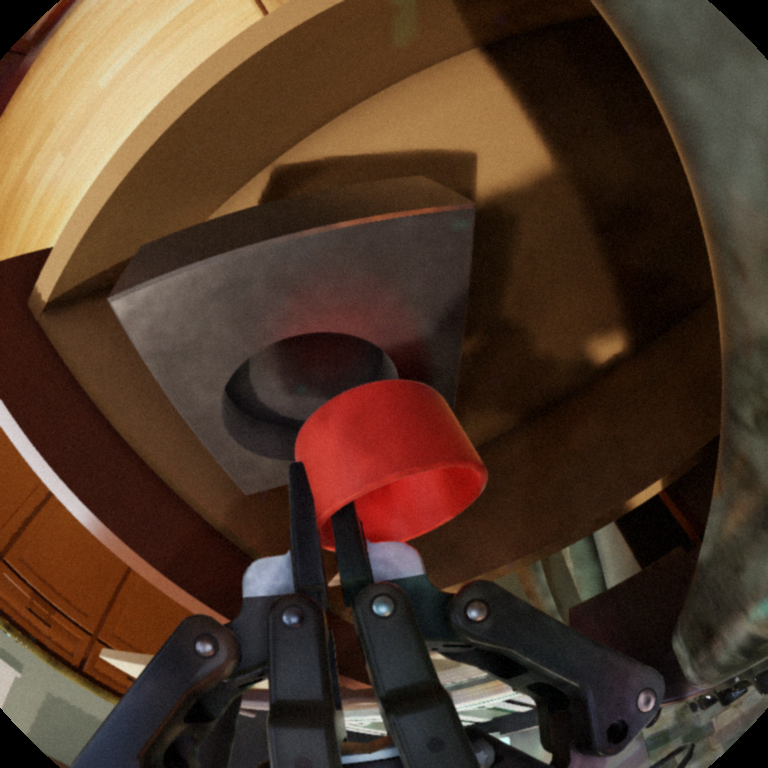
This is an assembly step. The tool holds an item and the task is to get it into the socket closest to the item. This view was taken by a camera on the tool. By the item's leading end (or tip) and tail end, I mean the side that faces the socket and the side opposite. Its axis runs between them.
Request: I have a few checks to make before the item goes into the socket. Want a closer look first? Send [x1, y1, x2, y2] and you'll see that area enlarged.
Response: [170, 130, 620, 580]
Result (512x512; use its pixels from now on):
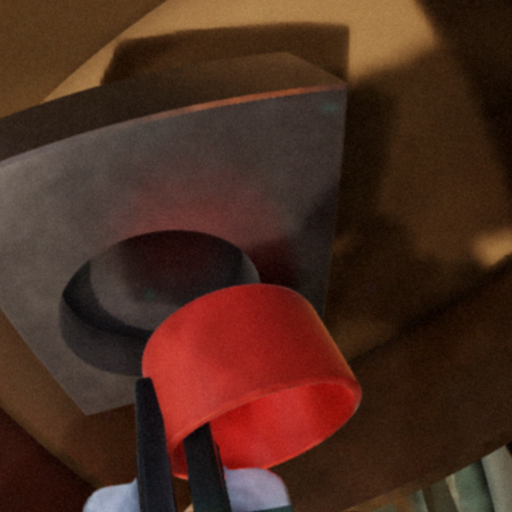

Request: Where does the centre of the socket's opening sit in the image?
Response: (162, 316)

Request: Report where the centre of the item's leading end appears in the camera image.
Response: (229, 343)

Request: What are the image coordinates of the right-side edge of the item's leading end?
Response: (308, 317)

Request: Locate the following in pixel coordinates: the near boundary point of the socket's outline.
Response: (131, 237)

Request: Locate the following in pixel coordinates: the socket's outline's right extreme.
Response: (260, 284)

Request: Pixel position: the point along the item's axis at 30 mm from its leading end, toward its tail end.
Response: (265, 436)

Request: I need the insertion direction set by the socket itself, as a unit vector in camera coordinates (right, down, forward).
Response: [-0.32, -0.68, 0.66]

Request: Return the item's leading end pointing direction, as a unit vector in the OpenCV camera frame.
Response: [-0.32, -0.69, 0.65]

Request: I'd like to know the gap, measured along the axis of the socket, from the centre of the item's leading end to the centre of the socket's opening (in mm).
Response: 8 mm

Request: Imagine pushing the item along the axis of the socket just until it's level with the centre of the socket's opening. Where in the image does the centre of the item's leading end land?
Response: (221, 324)

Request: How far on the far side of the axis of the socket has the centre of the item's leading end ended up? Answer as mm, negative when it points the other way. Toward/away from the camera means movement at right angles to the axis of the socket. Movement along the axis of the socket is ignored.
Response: 12

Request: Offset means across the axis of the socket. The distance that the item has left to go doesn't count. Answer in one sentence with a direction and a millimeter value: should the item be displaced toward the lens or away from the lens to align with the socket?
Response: It should be displaced 12 mm toward the lens.
